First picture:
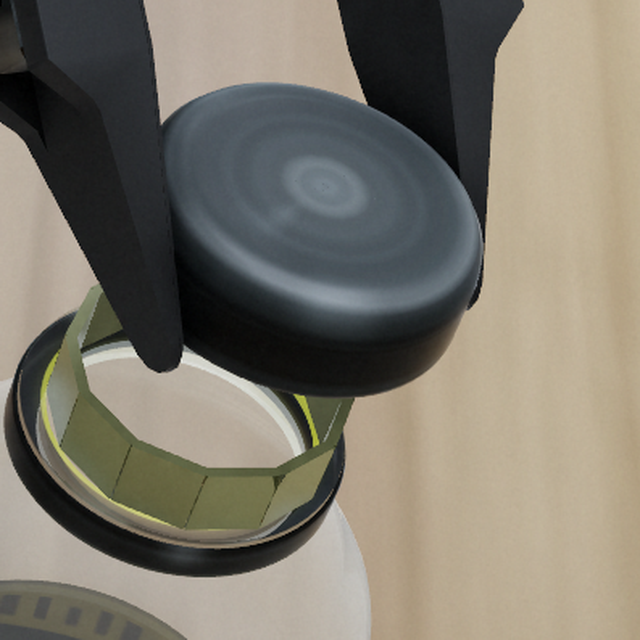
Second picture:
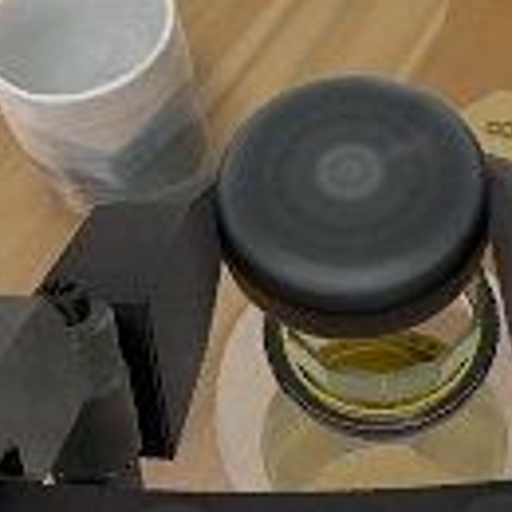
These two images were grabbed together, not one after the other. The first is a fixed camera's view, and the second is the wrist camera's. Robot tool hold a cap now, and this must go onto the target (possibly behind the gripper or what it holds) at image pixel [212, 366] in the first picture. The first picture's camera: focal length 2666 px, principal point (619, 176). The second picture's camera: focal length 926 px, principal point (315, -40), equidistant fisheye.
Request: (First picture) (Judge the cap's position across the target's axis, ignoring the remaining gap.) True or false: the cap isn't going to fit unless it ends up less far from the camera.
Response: True

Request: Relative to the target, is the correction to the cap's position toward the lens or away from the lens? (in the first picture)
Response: Toward the lens

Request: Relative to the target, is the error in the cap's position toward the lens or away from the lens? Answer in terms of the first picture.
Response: Away from the lens

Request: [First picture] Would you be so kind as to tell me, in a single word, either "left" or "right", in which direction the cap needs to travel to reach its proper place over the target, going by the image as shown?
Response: left
